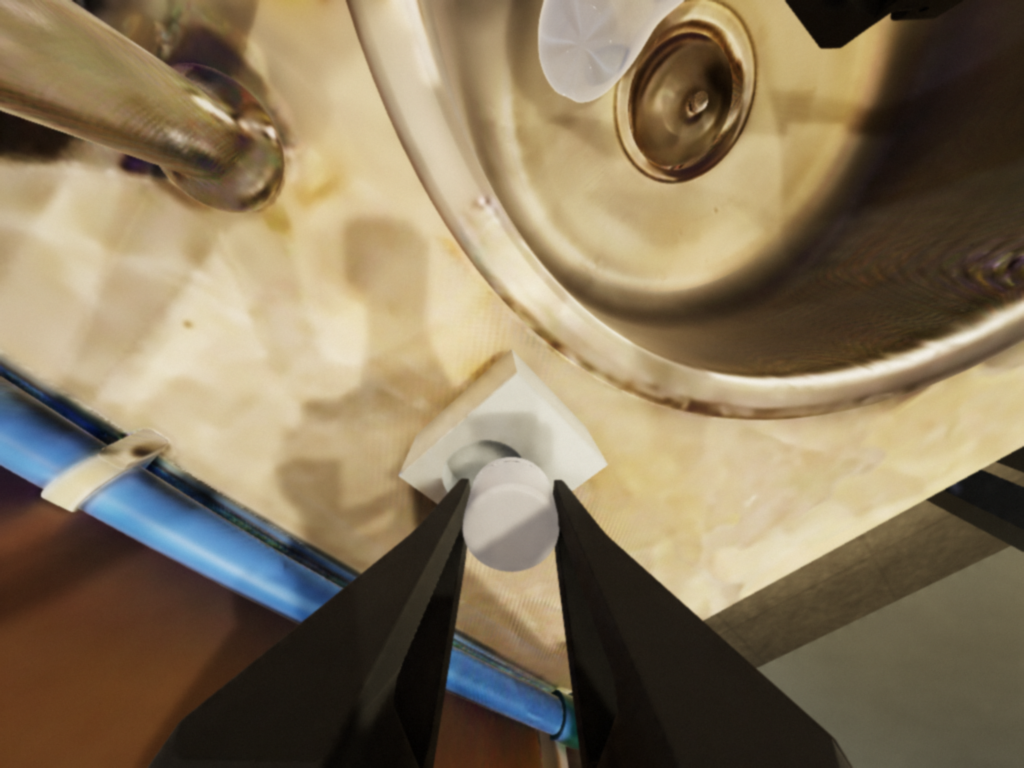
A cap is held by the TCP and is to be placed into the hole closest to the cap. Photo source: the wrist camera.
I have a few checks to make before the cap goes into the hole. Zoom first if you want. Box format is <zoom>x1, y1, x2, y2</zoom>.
<zoom>400, 320, 660, 580</zoom>
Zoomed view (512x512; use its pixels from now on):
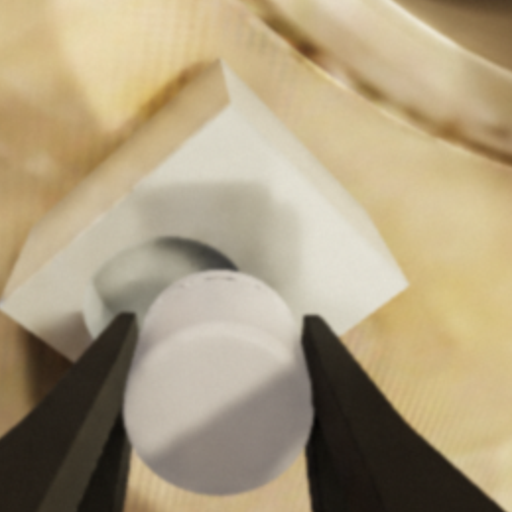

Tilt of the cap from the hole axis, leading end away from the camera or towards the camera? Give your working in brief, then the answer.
Leading end at (219, 343)
20 mm back along its center line: (218, 409)
If it were straight, that would be at (227, 430)
The difference has a component of 18.7 px towards the camera
At about 4.59 px/mm, that's 18.7 / 4.59 = 4.1 mm
Its tail end leans asin(4.1 / 20) = 12° that way, so its leading end points away from the camera
=> Away

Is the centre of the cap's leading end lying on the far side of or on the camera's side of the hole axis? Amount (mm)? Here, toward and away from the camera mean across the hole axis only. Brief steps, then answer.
Leading end at (219, 343), hole at (166, 307)
Gap along the axis ≈ 11.9 mm
Pushed straight in, it lands at (215, 303)
Its miss has a component of 1.6 px towards the camera
Scale that way ≈ 3.83 px/mm
Offset = 1.6 / 3.83 = 0.4 mm
=> Camera's side, 0.4 mm

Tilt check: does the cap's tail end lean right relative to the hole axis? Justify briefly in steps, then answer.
Leading end at (219, 343)
20 mm back along its center line: (218, 409)
If it were straight, that would be at (227, 430)
The difference has a component of 8.5 px left
At about 6.16 px/mm, that's 8.5 / 6.16 = 1.4 mm
Its tail end leans asin(1.4 / 20) = 4° that way, so its leading end points right
=> No

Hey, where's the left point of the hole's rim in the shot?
(83, 311)

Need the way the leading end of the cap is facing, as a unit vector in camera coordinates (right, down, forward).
[0.01, -0.17, 0.99]

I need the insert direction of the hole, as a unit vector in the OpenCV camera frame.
[-0.07, -0.37, 0.93]

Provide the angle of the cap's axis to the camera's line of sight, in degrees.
30°
